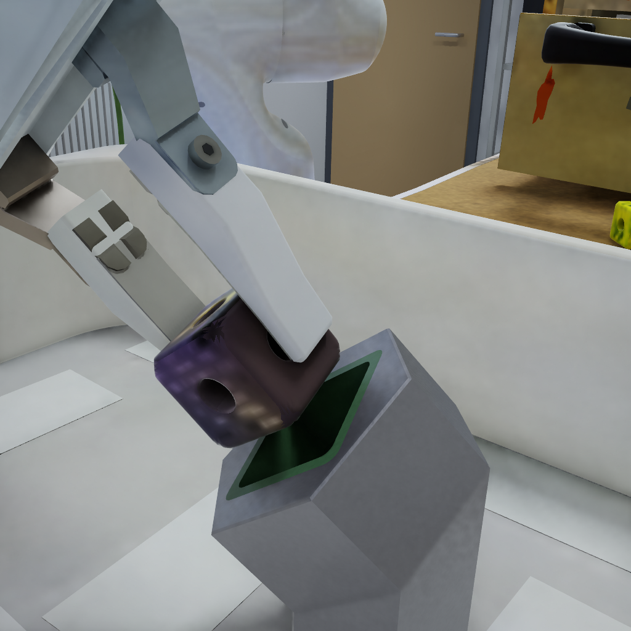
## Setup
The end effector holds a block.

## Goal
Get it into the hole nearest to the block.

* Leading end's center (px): (286, 402)
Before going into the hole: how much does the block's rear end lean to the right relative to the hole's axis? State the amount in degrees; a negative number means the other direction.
3
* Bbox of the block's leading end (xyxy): [223, 350, 349, 455]
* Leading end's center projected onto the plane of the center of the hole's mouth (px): (301, 418)
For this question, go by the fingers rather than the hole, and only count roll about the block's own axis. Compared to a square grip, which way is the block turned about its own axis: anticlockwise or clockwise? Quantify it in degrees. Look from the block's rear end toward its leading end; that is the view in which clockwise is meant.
Anticlockwise, 1 degree
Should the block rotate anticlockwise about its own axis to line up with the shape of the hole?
Yes
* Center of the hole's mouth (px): (304, 423)
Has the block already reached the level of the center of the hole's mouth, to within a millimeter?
No
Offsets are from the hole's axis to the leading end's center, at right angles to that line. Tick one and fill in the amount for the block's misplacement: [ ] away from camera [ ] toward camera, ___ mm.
Away from camera, 5 mm
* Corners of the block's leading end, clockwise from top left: (278, 382), (349, 350), (296, 427), (223, 455)
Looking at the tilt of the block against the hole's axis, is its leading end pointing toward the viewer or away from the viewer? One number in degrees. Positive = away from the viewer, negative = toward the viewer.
-3
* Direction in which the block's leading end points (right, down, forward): [0.62, 0.76, 0.21]
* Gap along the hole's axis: 7 mm
